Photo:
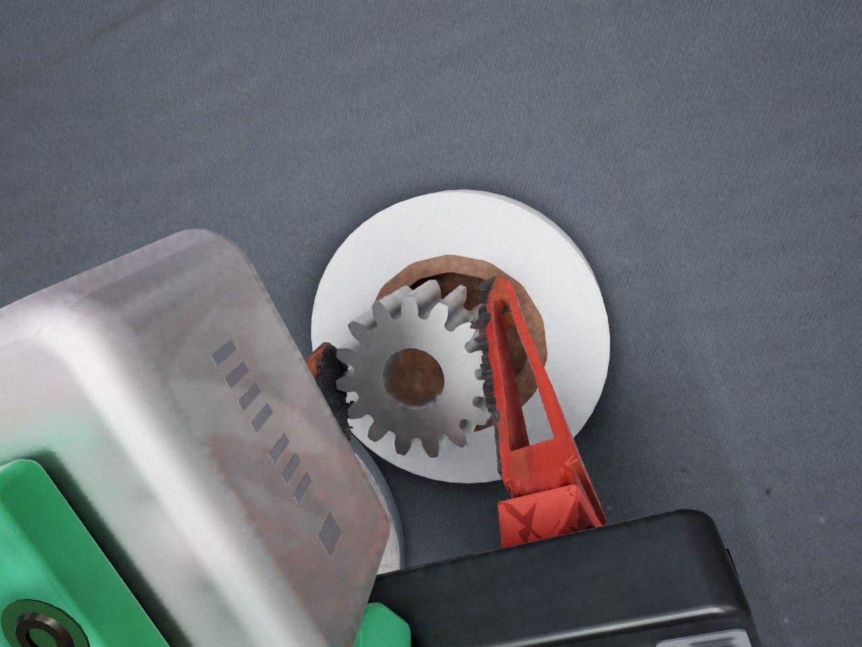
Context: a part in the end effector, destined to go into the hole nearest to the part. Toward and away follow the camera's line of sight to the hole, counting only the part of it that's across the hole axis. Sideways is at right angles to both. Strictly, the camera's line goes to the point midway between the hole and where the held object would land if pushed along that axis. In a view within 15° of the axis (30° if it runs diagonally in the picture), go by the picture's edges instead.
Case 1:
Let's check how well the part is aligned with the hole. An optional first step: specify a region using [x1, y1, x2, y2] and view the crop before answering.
[350, 240, 620, 510]
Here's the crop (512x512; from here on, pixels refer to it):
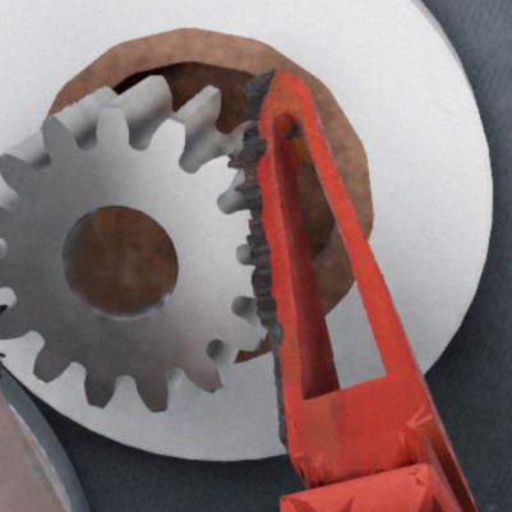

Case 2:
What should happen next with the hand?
Tilt the part's back end 3 degrees right, pivoting on its leading end. Move the part 3.5 mm right and 3.1 mm farther from the camera. Then guide it straight in.
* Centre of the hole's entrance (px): (195, 202)
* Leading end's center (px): (162, 213)
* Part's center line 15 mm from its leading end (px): (138, 241)
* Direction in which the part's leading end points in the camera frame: [0.23, -0.22, 0.95]
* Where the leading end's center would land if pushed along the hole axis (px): (186, 176)
